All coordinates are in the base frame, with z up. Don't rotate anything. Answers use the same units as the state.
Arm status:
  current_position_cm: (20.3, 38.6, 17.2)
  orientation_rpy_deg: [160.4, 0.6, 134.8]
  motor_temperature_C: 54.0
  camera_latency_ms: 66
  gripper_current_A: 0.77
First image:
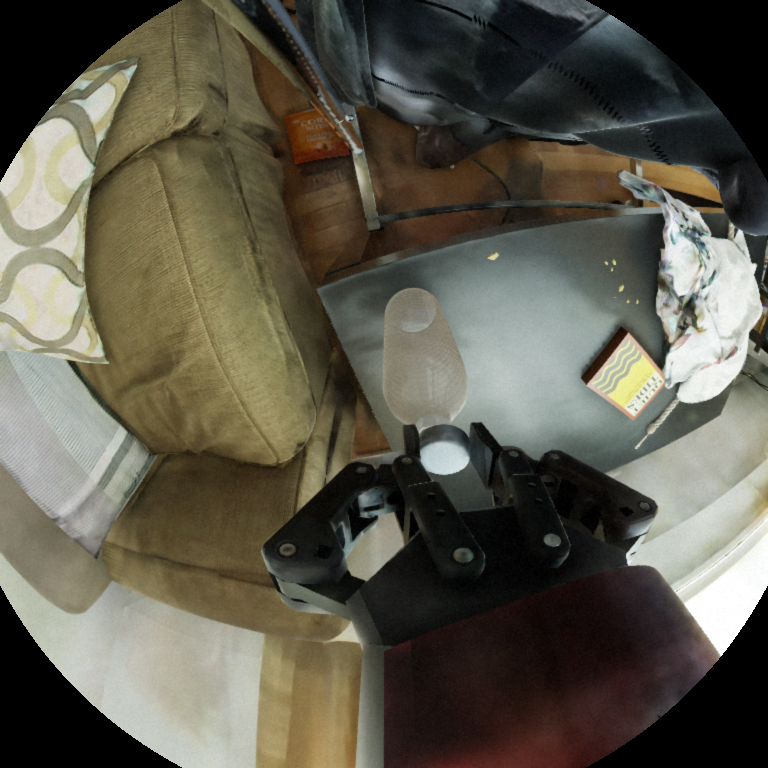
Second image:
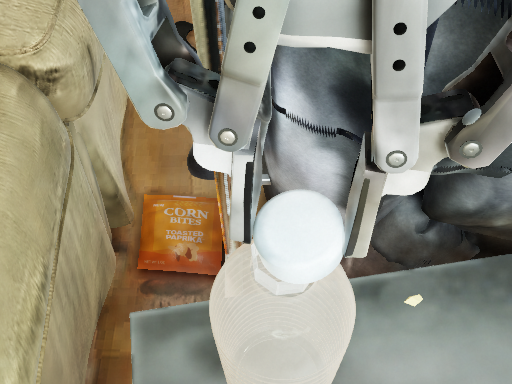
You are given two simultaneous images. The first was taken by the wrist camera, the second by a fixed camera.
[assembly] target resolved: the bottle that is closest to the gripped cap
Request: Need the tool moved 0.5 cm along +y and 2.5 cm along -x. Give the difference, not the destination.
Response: (-2.5, 0.5, 0.0)
